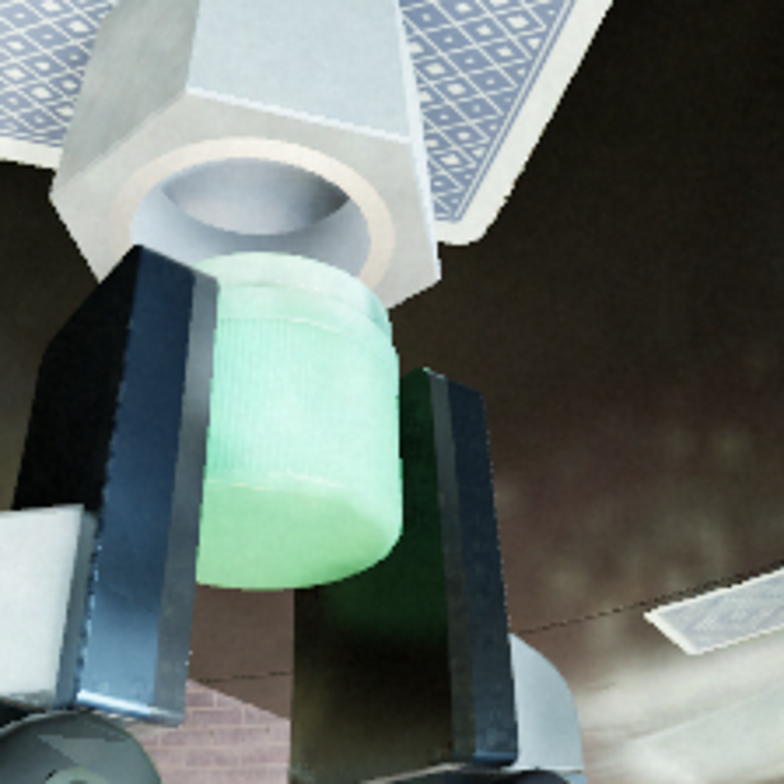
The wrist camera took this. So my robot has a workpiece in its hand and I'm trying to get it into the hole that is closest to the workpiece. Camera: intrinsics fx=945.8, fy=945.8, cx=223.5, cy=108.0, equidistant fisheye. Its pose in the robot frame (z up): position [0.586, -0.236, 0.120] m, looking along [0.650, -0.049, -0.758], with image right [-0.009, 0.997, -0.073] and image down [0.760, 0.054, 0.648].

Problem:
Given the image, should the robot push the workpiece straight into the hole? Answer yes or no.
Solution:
No. Move the workpiece 1.9 mm left and 3.2 mm away from the camera. Then slide it straight in.
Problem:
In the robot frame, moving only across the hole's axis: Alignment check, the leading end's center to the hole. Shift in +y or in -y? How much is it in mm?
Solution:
1.9 mm -y
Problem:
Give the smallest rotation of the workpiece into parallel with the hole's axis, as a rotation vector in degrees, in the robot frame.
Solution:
[1, 0, 0]
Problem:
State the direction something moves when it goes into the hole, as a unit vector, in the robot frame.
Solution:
[0.00, 0.00, -1.00]
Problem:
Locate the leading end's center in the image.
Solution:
[262, 333]
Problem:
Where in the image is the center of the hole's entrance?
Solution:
[250, 244]
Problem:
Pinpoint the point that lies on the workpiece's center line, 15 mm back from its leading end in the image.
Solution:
[256, 467]
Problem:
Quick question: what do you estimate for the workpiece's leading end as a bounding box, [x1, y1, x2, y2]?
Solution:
[136, 250, 390, 400]
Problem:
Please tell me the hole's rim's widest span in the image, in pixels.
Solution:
239
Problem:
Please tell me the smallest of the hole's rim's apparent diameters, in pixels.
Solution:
159
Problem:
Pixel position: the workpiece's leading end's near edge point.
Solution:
[269, 250]
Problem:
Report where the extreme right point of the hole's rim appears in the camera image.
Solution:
[370, 251]
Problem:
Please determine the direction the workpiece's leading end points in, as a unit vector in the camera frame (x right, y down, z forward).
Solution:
[0.06, -0.65, 0.76]
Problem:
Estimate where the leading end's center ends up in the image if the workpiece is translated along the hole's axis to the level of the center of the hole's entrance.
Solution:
[268, 226]
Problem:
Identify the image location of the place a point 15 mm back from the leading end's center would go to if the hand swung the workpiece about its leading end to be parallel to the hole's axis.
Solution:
[254, 467]
